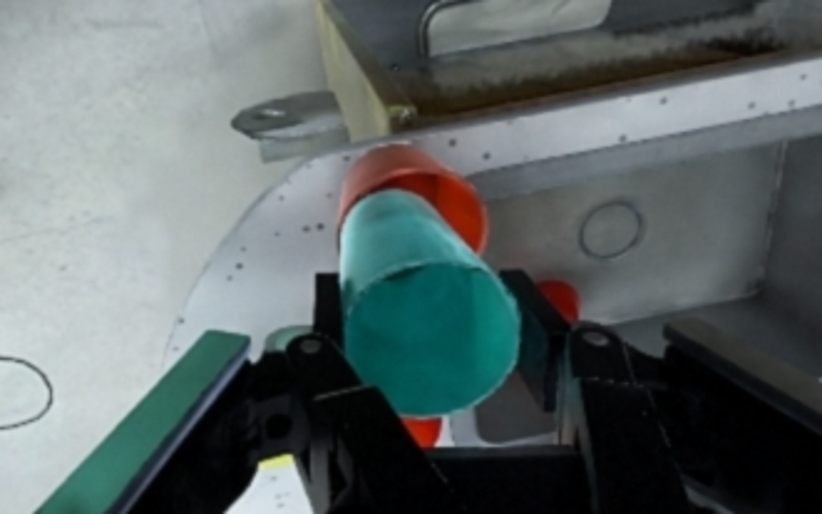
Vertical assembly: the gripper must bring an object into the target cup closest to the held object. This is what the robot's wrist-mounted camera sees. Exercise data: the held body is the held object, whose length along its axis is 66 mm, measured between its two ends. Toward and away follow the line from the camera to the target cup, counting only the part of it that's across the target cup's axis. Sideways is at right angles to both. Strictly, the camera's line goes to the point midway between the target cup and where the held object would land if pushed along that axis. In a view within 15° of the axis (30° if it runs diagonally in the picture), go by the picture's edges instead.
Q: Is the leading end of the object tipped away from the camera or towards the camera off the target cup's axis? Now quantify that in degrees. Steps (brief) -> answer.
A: If it were straight, the object would be seen about 32° from end-on
It's seen about 27° from end-on
Its rear end leans 32 - 27 = 5° towards the camera, so its leading end points away from the camera
Answer: 5° away
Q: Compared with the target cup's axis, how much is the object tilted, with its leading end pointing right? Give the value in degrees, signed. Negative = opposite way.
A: 0
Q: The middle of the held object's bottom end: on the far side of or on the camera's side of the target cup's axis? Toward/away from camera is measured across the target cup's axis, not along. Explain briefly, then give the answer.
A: Leading end at [390, 235], target cup at [413, 237]
Gap along the axis ≈ 5.1 mm
Pushed straight in, it lands at [388, 228]
Its miss has a component of 18.0 px towards the camera
Scale that way ≈ 2.27 px/mm
Offset = 18.0 / 2.27 = 7.9 mm
Answer: camera's side
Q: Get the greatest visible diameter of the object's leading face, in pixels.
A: 101
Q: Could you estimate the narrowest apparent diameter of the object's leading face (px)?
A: 90
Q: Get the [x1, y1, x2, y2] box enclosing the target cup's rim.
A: [343, 172, 483, 296]
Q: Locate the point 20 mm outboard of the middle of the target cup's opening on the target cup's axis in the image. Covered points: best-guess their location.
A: [426, 266]
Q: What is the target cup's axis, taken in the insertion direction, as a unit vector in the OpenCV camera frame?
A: [-0.09, -0.41, 0.91]
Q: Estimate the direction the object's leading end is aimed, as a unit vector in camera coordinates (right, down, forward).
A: [-0.05, -0.33, 0.94]
